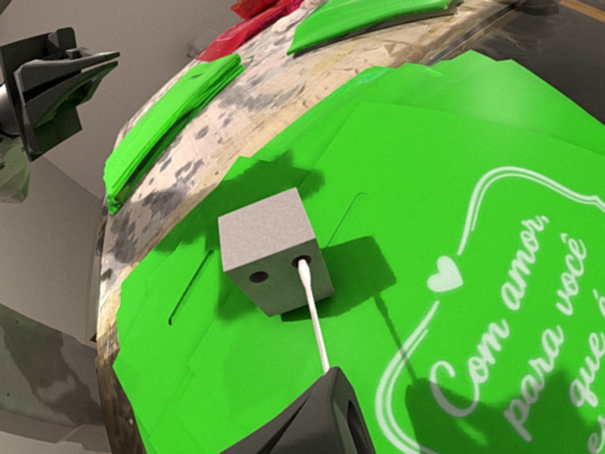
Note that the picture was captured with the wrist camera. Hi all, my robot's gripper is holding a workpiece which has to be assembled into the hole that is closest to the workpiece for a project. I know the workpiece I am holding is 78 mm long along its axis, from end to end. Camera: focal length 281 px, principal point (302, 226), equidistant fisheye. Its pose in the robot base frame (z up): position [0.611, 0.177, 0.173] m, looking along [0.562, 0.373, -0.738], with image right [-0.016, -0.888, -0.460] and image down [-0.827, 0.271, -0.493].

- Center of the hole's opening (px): (301, 261)
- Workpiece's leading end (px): (301, 260)
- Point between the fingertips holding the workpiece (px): (336, 381)
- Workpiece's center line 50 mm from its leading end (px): (324, 359)
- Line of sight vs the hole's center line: 56.5°
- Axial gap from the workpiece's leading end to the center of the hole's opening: 1.7 mm
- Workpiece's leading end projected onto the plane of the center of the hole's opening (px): (300, 257)
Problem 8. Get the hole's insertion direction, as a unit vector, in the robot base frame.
[0.96, 0.28, 0.00]
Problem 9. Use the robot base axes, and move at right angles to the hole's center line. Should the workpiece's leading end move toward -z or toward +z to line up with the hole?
-z
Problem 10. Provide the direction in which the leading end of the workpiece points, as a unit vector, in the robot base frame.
[0.97, 0.23, -0.10]
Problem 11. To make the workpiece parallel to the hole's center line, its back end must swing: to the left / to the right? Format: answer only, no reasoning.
Right
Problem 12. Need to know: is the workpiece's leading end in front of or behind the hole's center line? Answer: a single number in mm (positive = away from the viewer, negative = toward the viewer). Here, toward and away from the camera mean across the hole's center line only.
-3.9
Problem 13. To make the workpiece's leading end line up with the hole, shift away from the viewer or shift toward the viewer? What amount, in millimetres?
Away, 3.9 mm
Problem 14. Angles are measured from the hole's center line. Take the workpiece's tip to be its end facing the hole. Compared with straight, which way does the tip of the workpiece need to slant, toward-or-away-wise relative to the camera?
Toward the camera
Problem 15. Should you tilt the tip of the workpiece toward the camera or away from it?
toward
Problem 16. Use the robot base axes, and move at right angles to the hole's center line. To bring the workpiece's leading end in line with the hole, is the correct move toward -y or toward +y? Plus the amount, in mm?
+y, 1.4 mm
